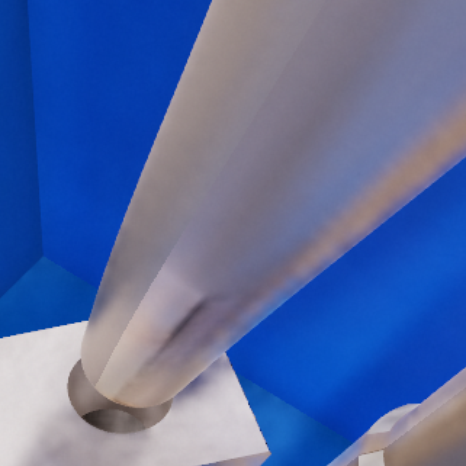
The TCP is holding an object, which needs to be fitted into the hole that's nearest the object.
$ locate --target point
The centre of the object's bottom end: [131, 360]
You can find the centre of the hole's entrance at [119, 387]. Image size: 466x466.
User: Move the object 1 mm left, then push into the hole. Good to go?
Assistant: No. Swing the object's rear end 9° left and 11° away from the camera, pivoting on its bottom. Then make that move, and guide it straight in.
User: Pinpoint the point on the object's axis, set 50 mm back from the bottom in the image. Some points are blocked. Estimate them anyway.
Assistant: [261, 184]
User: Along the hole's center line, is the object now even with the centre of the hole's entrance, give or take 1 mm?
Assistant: no
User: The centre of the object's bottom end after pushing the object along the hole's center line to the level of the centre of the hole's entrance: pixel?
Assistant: [125, 390]
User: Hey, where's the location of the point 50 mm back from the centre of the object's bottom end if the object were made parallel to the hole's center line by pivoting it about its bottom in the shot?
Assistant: [185, 95]
